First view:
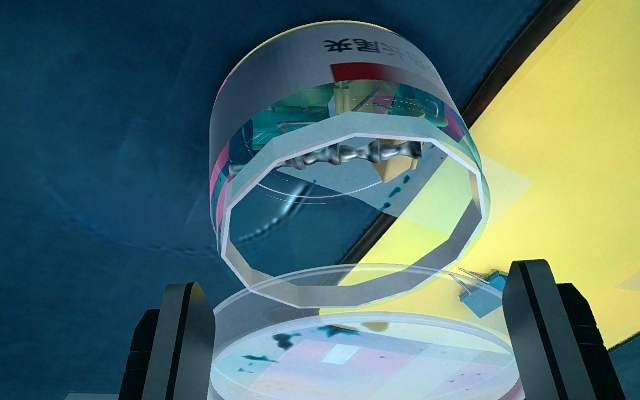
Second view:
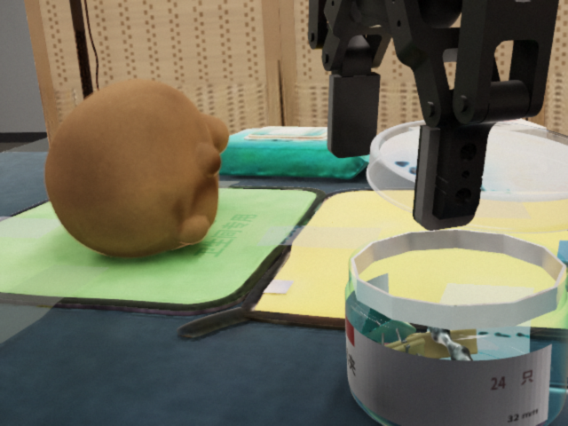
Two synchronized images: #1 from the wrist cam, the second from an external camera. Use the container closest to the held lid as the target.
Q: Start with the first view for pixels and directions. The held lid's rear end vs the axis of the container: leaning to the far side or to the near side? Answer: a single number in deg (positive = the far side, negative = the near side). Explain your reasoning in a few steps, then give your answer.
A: If it were straight, the held lid would be seen about 64° from end-on
It's seen about 66° from end-on
Its rear end leans 66 - 64 = 2° to the far side, so its leading end points to the near side
So: 2
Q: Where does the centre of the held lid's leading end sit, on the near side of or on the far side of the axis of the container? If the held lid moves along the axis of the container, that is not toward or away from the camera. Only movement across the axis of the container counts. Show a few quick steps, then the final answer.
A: The first view: leading end at (361, 351), container at (356, 236)
The second view: leading end at (484, 181), container at (453, 262)
Let g be the gap along the axis, d the offset away from the first view's camera, and s the offset to the right in the first view
s ≈ -7.1 mm
In the first view it looks 36.3 mm out along the axis: 0.79 g + 0.62 d + 0.01 s = 36.3
In the second view it looks 12.7 mm across the axis (right is positive): 0.81 d - 0.59 s = 12.7
Solving: g = 37.8 mm, d = 10.5 mm
So: far side
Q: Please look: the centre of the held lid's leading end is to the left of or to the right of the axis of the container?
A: left
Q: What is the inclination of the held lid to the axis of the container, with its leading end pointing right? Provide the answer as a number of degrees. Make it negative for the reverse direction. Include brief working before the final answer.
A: Leading end at (361, 351)
10 mm back along its center line: (363, 382)
If it were straight, that would be at (367, 381)
The difference has a component of 4.9 px left
At about 3.24 px/mm, that's 4.9 / 3.24 = 1.5 mm
Its rear end leans asin(1.5 / 10) = 9° that way, so its leading end points right
So: 9
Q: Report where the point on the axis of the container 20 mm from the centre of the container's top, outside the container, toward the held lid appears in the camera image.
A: (368, 283)
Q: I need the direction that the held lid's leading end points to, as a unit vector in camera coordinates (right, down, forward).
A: [0.00, -0.76, 0.65]
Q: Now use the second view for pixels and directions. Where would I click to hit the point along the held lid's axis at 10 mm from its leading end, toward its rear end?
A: (487, 160)
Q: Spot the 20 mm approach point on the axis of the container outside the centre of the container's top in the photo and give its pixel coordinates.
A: (454, 220)
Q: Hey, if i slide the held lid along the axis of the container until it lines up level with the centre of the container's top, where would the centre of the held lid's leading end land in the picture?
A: (482, 262)
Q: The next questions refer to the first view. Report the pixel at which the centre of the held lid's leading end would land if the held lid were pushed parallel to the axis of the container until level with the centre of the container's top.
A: (341, 258)
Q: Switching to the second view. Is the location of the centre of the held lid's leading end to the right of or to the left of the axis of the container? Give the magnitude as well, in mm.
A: right, 12.7 mm
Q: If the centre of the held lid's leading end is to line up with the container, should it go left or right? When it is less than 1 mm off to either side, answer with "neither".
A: left
